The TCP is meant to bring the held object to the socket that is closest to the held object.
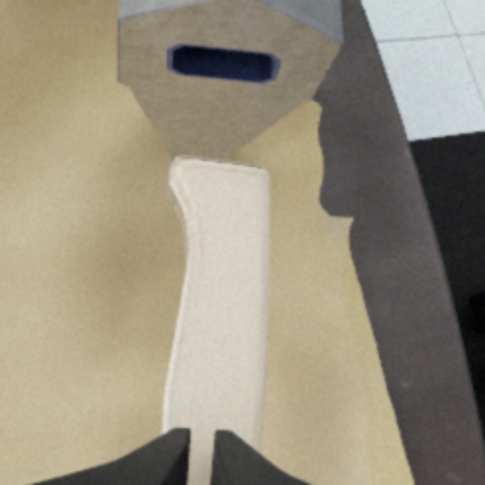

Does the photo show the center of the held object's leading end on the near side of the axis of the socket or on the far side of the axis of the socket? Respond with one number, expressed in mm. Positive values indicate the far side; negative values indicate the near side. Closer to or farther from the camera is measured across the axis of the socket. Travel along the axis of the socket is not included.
-3.3
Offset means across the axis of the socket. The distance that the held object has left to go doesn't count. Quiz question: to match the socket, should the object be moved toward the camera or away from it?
Away from it
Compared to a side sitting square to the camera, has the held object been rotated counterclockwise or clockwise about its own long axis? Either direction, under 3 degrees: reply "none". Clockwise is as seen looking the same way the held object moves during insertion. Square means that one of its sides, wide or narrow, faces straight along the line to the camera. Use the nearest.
Clockwise
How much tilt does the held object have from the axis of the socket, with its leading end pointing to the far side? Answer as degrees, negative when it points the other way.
6.5
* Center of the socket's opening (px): (223, 64)
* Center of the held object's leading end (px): (219, 166)
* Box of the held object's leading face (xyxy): [173, 151, 266, 180]
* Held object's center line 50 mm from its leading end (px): (205, 408)
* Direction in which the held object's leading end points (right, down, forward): [0.09, -0.89, 0.45]
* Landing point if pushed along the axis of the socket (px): (224, 56)
